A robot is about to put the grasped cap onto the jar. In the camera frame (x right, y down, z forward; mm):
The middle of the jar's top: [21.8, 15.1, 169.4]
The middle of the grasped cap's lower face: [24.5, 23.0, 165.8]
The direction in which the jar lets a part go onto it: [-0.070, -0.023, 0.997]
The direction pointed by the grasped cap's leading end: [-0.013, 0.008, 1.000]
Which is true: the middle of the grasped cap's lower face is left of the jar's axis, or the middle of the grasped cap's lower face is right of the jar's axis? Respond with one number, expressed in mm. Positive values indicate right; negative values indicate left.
3

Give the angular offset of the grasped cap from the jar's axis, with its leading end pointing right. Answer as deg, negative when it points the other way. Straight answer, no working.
3

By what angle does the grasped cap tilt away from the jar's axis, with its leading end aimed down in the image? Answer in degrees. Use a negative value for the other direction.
2

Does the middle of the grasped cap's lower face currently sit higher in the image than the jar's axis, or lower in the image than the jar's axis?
Lower
